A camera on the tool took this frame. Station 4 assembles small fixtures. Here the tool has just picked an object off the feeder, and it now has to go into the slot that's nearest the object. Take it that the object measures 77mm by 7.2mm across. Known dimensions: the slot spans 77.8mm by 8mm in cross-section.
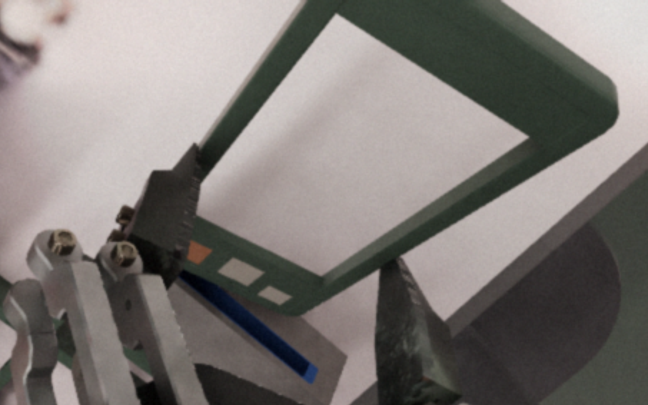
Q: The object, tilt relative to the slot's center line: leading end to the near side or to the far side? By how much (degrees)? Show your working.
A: Leading end at [218, 278]
50 mm back along its center line: [271, 230]
If it were straight, that would be at [289, 233]
The difference has a component of 13.2 px to the near side
At about 1.99 px/mm, that's 13.2 / 1.99 = 6.6 mm
Its back end leans asin(6.6 / 50) = 8° that way, so its leading end points to the far side
So: far side, 8°
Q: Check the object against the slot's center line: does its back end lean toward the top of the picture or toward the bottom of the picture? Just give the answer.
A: up
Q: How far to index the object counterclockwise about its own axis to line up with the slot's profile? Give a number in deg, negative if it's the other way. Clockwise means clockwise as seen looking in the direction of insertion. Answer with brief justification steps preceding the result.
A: Across its leading end, its midline runs from [142, 242] to [288, 310]
Matched to the slot, that would run from [150, 229] to [283, 324]
So it's rolled about 12° counterclockwise
So: -12
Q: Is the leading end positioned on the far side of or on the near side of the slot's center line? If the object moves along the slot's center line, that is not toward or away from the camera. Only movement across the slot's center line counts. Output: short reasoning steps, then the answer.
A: Leading end at [218, 278], slot at [242, 317]
Gap along the axis ≈ 5.0 mm
Pushed straight in, it lands at [212, 281]
Its miss has a component of 9.2 px to the near side
Scale that way ≈ 1.89 px/mm
Offset = 9.2 / 1.89 = 4.9 mm
So: near side
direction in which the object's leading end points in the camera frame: [-0.47, 0.40, 0.79]
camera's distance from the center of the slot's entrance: 27.7 cm
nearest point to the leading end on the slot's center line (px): [248, 314]
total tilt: 9°
